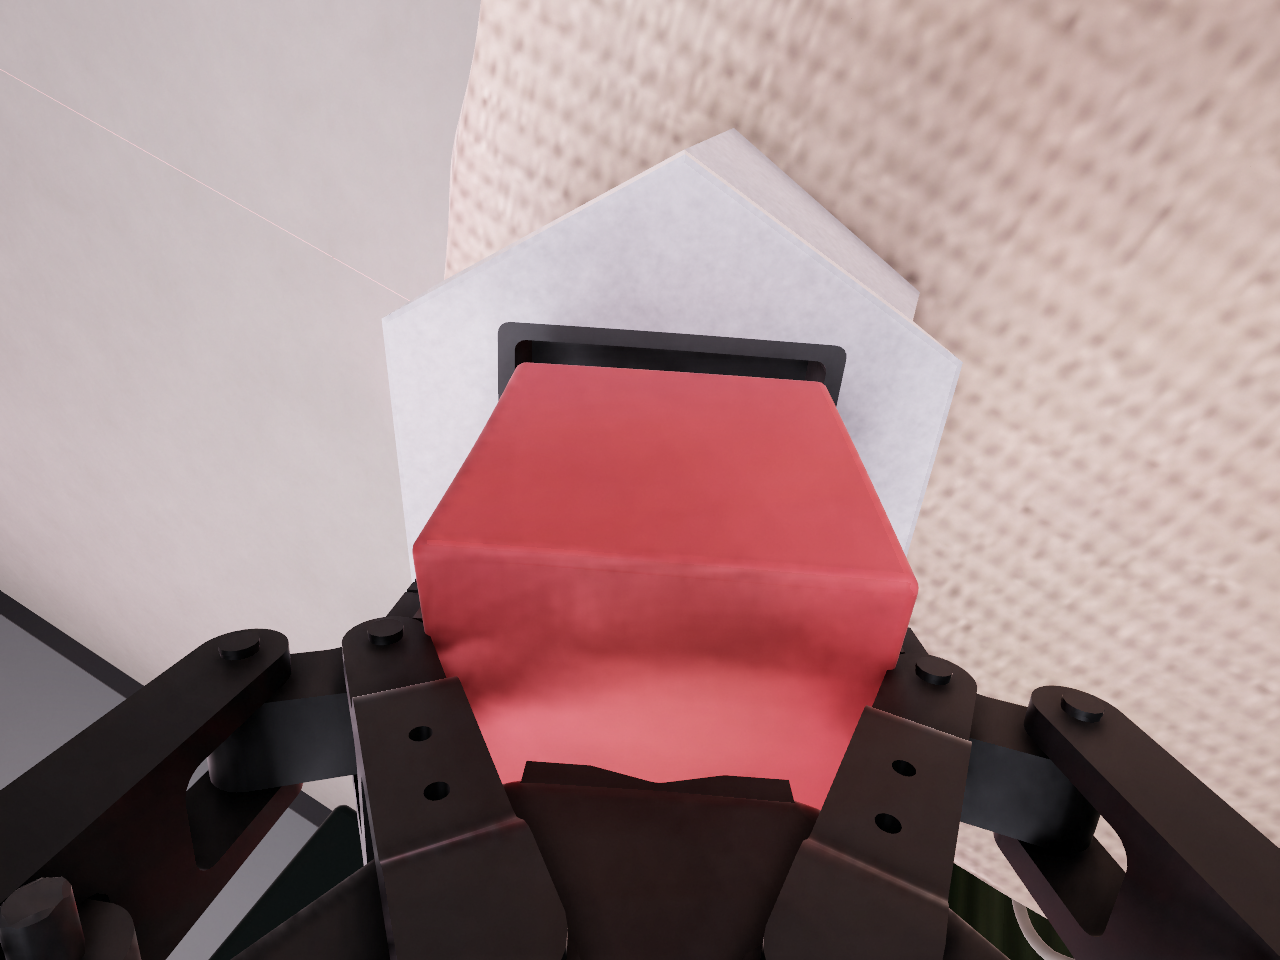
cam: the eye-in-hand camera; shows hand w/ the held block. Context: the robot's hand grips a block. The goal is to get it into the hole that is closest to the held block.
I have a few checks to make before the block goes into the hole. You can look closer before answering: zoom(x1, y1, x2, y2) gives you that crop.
zoom(310, 290, 980, 960)
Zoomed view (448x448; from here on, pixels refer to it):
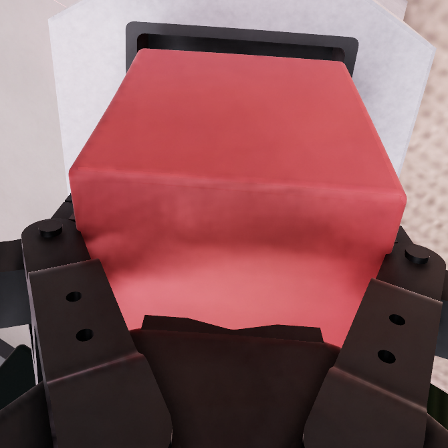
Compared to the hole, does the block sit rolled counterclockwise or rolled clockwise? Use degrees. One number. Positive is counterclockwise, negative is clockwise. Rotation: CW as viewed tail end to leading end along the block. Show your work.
Across its leading end, its midline runs from (139, 134) to (327, 147)
Matched to the hole, that would run from (139, 134) to (327, 147)
So it's rolled about 0°
=> 0
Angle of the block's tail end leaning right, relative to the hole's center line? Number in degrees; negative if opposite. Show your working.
Leading end at (233, 141)
50 mm back along its center line: (229, 235)
If it were straight, that would be at (228, 227)
The difference has a component of 2.2 px right
At about 3.55 px/mm, that's 2.2 / 3.55 = 0.6 mm
Its tail end leans asin(0.6 / 50) = 1° that way, so its leading end points left
=> 1
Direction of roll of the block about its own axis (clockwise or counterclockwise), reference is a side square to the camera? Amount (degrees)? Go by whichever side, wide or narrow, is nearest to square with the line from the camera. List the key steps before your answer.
Across its leading end, its midline runs from (139, 134) to (327, 147)
Square to the camera, that would run from (140, 137) to (328, 144)
So it's rolled about 2° clockwise
=> 2° clockwise
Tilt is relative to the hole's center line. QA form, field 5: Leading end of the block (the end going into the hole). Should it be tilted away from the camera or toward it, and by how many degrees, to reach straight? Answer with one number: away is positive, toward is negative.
3°
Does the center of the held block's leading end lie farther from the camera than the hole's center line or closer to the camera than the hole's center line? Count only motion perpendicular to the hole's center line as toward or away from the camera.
Closer
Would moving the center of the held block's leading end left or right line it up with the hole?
Left
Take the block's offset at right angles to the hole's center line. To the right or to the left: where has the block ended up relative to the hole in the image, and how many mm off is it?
To the right, 0.7 mm
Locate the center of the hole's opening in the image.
(232, 133)
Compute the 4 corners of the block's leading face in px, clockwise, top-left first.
(136, 45), (345, 59), (312, 218), (143, 206)
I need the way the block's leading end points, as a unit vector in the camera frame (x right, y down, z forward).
[0.05, -0.51, 0.86]
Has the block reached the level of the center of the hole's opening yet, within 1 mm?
No
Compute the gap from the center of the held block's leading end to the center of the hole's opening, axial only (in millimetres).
9.5
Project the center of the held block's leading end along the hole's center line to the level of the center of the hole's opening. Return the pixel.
(234, 129)
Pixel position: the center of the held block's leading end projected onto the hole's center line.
(231, 145)
